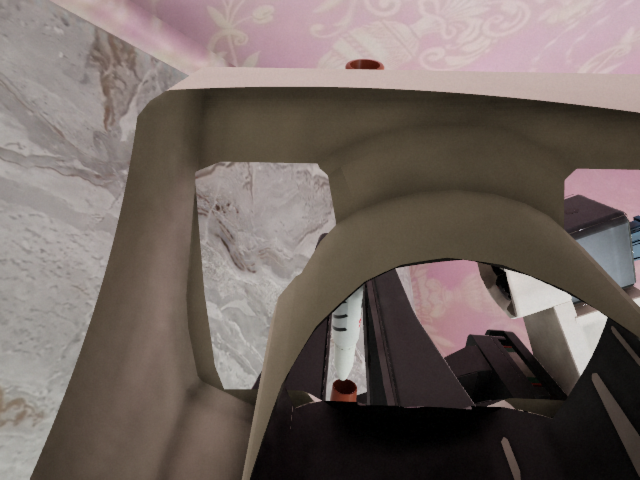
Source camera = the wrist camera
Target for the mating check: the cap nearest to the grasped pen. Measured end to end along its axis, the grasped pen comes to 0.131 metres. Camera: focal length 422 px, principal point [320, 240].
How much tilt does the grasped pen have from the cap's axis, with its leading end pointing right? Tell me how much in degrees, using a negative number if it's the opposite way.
2

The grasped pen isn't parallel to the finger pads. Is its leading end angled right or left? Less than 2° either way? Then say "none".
none

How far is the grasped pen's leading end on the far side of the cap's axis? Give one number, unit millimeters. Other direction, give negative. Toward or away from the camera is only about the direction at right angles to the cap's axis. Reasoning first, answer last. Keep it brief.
Leading end at [342, 379], cap at [344, 386]
Gap along the axis ≈ 4.9 mm
Pushed straight in, it lands at [341, 389]
Its miss has a component of 3.3 px towards the camera
Scale that way ≈ 1.53 px/mm
Offset = 3.3 / 1.53 = 2.2 mm
Final answer: -2.2

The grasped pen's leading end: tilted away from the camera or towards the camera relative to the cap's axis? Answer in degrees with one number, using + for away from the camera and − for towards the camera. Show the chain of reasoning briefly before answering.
If it were straight, the grasped pen would be seen about 52° from end-on
It's seen about 30° from end-on
Its rear end leans 52 - 30 = 22° towards the camera, so its leading end points away from the camera
Final answer: 22

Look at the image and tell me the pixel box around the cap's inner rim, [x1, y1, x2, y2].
[334, 379, 355, 393]

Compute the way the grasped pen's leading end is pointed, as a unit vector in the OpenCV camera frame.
[0.00, 0.74, 0.67]

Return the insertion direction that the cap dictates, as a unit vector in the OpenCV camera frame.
[-0.09, 0.94, 0.34]

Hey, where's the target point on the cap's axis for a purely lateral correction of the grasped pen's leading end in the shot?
[346, 377]
